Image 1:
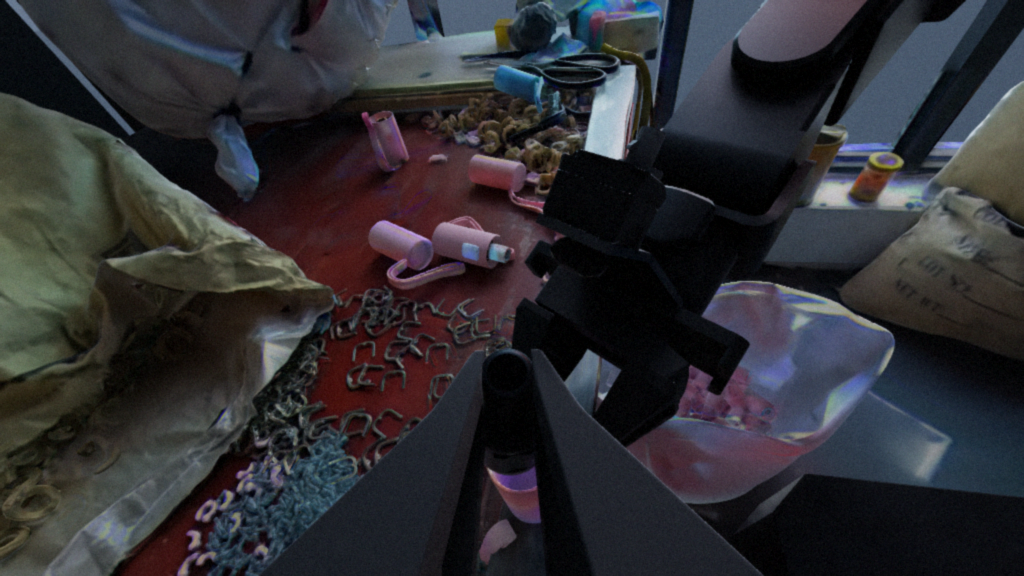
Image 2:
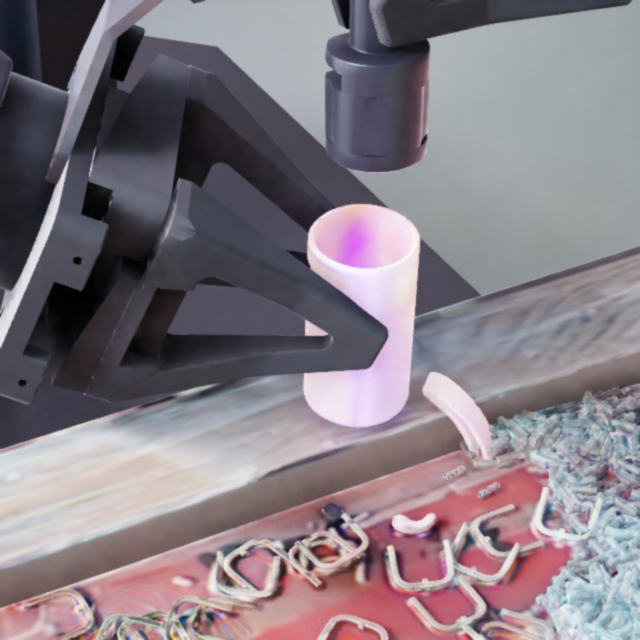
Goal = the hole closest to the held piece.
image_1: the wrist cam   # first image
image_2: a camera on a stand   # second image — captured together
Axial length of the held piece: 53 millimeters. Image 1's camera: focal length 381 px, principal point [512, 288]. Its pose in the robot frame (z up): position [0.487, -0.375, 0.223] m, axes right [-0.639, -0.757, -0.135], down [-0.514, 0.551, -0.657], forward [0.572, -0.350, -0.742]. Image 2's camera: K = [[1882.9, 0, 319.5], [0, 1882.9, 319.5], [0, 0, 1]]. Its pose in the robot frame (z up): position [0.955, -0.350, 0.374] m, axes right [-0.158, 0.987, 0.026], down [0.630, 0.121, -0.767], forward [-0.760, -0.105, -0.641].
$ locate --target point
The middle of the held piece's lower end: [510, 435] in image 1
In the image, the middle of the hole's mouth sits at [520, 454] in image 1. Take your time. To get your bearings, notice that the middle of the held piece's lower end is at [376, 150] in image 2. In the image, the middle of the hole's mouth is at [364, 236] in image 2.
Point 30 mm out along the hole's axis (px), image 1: [511, 427]
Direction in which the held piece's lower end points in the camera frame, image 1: [0.01, 0.61, 0.79]
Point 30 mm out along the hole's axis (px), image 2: [368, 147]
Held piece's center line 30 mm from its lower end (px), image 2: [377, 48]
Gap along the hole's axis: 28.2 mm
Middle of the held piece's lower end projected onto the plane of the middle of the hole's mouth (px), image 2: [371, 234]
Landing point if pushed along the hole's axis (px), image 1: [519, 460]

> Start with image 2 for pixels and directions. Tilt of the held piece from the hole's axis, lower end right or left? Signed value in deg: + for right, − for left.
+2

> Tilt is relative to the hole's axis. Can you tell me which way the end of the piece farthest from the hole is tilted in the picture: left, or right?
Left

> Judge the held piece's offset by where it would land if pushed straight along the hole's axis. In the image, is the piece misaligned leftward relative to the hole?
No

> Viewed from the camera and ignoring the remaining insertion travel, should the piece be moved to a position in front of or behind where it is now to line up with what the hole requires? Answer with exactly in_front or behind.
in_front

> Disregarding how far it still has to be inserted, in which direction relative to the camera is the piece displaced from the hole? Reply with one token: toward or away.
away

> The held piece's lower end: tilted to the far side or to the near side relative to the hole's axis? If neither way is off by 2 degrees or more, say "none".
Near side

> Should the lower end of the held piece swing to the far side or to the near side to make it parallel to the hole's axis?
Far side
